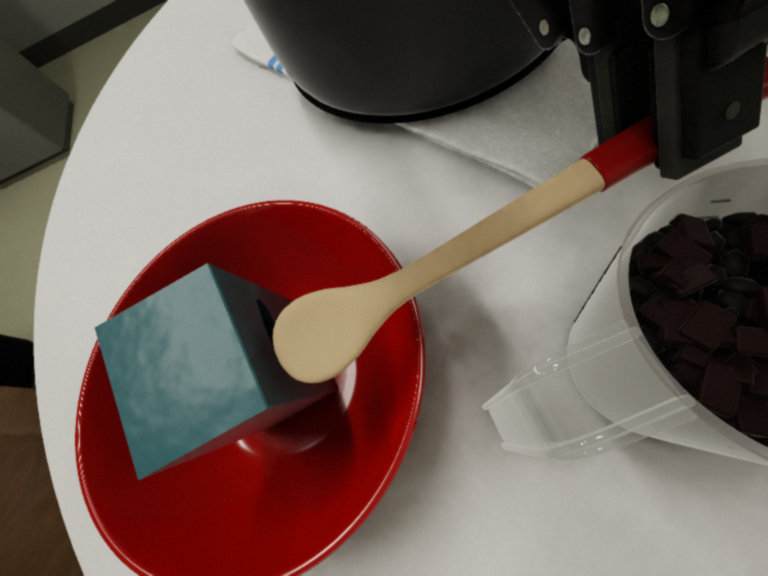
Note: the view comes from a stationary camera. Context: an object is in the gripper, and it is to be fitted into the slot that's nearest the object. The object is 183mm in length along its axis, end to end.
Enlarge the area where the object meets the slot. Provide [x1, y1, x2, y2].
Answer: [150, 170, 540, 560]
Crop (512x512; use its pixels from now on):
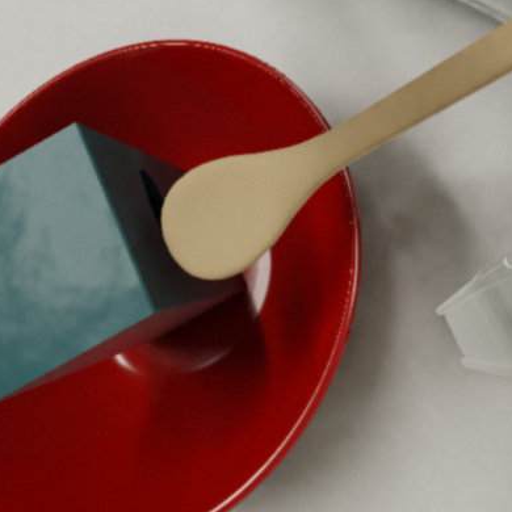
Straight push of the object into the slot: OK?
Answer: Not yet. Shift the object 8.0 mm toward the top of the picture and 23.3 mm further from the camera. Then guide it straight in.
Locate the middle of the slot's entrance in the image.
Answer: (163, 217)
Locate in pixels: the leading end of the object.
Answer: (169, 246)
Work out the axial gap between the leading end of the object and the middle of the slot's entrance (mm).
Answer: 6.4
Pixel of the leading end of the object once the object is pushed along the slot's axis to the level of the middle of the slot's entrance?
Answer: (148, 258)
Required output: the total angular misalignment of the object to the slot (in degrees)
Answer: 1
